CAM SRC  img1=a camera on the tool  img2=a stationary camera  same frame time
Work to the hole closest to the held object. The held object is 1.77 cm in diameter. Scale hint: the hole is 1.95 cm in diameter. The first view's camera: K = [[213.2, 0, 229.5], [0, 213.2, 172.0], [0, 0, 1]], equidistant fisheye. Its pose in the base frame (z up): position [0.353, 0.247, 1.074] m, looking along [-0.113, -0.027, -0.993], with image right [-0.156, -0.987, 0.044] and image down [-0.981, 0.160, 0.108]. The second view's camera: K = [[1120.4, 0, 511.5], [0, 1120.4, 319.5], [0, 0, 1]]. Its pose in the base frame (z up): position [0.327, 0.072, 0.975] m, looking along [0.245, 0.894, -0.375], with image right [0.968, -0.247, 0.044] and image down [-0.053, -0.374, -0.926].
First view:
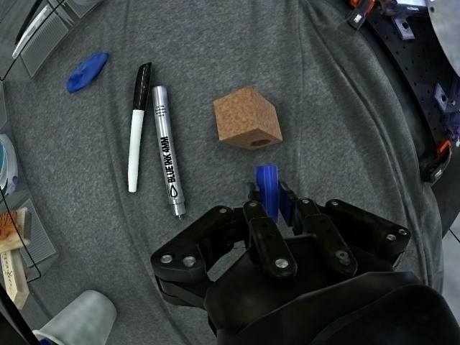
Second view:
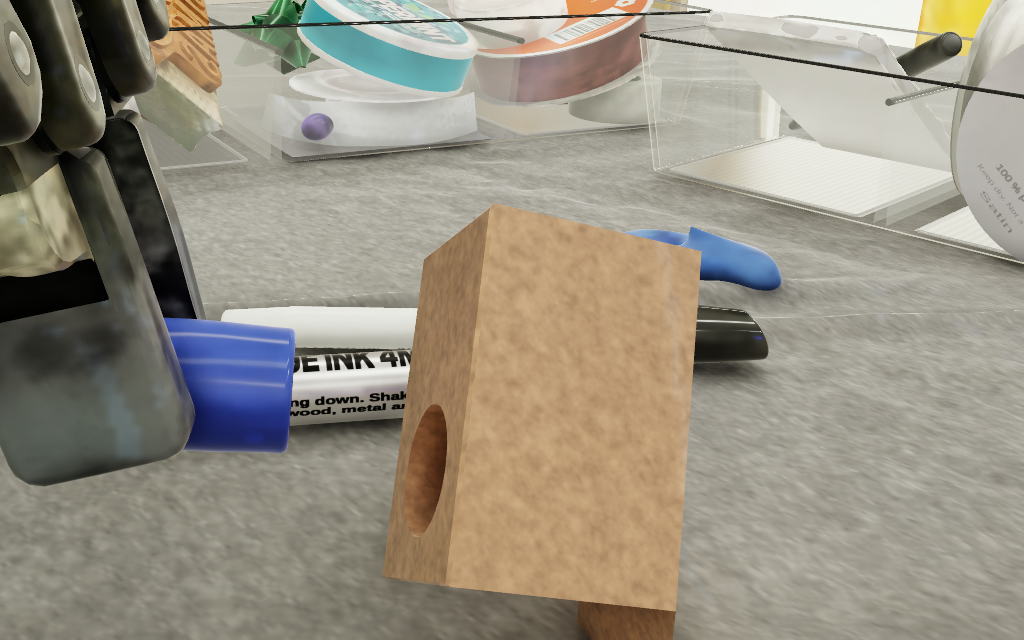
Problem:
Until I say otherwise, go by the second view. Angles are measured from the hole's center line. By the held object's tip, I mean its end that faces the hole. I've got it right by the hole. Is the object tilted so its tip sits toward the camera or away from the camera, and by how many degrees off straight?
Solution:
Tip toward the camera, 10°
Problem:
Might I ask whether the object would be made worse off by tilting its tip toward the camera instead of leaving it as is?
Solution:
Yes
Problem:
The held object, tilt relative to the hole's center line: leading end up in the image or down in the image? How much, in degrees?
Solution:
Up, 6°
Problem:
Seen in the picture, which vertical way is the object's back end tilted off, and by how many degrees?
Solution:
Down, 6°
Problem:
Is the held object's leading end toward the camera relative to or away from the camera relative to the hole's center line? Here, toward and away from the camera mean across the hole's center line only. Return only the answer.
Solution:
Toward
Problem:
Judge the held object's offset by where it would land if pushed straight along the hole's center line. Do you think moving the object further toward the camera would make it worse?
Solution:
Yes
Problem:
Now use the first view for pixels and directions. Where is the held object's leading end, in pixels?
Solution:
(266, 165)
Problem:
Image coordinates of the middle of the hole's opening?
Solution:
(259, 143)
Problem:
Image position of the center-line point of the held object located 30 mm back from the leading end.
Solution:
(267, 202)
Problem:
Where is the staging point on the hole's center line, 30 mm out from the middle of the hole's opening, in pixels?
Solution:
(266, 177)
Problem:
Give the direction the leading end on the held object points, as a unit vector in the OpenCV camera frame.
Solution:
[-0.05, -1.00, -0.02]
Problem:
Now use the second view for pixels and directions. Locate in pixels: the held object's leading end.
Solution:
(292, 390)
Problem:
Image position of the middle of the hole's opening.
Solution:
(425, 469)
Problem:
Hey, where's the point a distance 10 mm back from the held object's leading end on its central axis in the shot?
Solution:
(217, 386)
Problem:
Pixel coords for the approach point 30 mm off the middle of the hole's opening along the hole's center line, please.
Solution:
(216, 439)
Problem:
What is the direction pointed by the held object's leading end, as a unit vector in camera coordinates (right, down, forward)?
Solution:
[0.98, 0.07, 0.18]
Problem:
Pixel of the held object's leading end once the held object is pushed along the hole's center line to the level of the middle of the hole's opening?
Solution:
(441, 415)
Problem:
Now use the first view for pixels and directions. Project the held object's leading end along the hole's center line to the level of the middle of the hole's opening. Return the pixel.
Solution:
(261, 140)
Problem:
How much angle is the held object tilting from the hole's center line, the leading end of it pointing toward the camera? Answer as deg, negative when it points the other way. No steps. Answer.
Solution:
8
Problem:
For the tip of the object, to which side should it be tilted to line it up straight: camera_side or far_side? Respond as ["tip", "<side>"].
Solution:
["tip", "far_side"]
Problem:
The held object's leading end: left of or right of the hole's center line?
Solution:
Right
